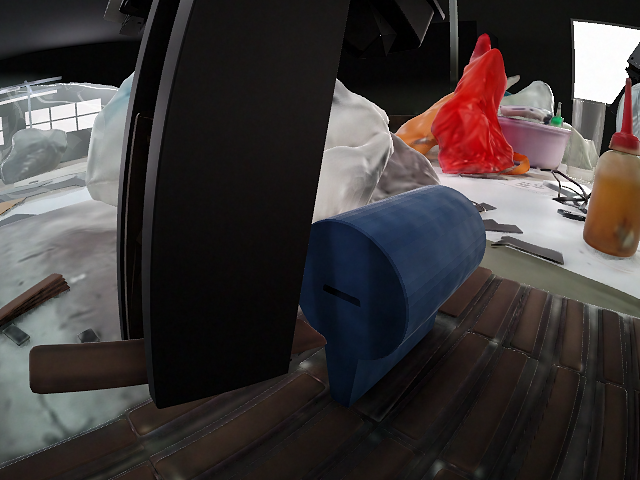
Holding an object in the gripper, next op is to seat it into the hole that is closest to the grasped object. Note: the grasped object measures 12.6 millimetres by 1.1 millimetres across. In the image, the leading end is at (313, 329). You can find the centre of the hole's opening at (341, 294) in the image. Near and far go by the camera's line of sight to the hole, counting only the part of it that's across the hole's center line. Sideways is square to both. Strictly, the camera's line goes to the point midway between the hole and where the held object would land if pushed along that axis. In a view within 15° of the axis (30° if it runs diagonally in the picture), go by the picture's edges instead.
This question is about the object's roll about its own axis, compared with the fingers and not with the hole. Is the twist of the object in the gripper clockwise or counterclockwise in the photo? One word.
clockwise

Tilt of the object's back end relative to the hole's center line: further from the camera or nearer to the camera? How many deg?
Nearer, 10 degrees

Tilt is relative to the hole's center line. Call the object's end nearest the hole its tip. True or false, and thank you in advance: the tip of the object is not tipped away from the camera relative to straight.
False

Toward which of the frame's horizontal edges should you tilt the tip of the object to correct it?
Toward the top edge

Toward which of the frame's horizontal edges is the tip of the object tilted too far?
Toward the bottom edge

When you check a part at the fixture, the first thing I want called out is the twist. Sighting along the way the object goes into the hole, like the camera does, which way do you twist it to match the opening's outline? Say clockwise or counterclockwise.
counterclockwise

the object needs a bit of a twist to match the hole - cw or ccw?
ccw

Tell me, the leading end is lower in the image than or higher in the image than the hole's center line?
Lower

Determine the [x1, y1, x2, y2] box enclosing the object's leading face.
[298, 317, 329, 342]

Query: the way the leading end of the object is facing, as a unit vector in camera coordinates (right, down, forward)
[0.71, 0.03, 0.70]

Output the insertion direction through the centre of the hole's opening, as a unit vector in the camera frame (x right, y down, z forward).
[0.70, -0.27, 0.66]

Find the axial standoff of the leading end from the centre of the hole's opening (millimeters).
12.3 mm

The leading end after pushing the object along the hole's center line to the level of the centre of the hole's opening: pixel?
(345, 309)

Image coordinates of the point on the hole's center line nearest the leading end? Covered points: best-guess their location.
(308, 313)
